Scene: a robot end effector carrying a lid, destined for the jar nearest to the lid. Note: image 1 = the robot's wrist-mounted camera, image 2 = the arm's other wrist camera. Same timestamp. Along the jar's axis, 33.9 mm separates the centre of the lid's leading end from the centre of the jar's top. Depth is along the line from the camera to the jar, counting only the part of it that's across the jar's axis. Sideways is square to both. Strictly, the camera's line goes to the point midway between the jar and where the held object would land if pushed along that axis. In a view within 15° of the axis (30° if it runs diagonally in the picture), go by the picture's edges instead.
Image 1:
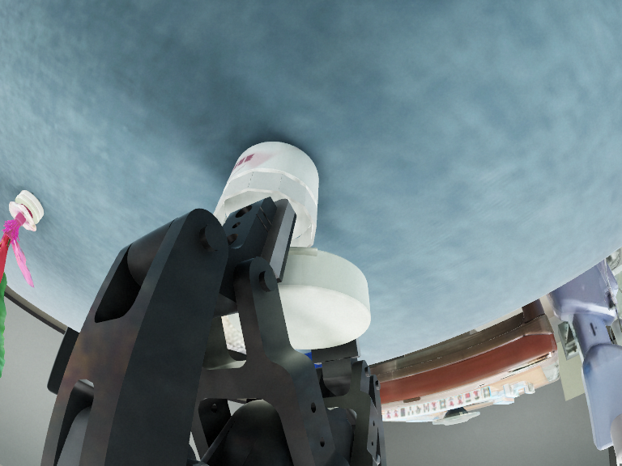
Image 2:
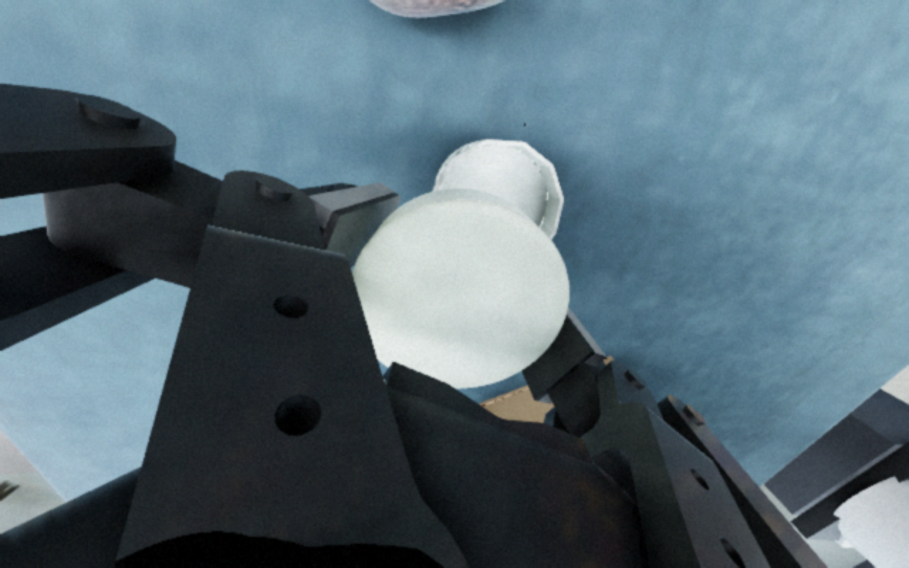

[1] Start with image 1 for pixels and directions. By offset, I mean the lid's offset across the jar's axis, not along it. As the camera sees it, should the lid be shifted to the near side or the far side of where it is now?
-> the far side

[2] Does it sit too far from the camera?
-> No.
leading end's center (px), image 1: (300, 289)
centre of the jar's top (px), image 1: (263, 230)
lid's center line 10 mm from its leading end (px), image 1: (299, 311)
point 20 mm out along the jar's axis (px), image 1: (256, 262)
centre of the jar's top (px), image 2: (496, 213)
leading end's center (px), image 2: (457, 282)
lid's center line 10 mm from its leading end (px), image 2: (458, 300)
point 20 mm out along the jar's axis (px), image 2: (507, 228)
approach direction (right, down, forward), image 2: [-0.03, -0.46, 0.89]
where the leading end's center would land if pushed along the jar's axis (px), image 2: (453, 245)
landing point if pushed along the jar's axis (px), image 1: (305, 229)

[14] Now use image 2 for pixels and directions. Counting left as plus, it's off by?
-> 20 mm

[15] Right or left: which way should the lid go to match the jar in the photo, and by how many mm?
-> Right, 20 mm
